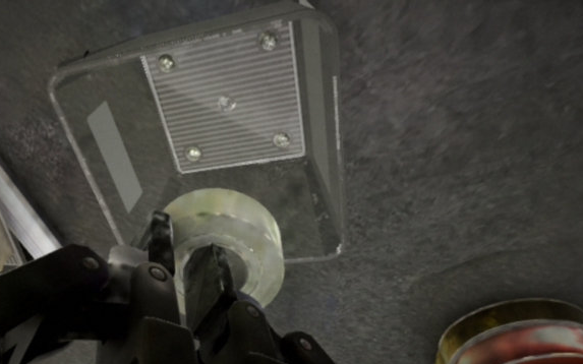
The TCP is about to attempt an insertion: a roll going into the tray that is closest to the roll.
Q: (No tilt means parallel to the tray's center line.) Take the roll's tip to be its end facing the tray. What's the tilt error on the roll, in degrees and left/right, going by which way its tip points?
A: 3° left

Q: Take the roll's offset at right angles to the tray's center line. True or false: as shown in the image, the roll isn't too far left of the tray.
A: True

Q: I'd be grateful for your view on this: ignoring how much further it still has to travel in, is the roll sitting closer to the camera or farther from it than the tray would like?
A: farther

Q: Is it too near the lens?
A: No

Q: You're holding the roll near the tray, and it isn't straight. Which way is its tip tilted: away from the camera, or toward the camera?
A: away

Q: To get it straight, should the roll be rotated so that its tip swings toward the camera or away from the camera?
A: Toward the camera

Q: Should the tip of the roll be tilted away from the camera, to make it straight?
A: No
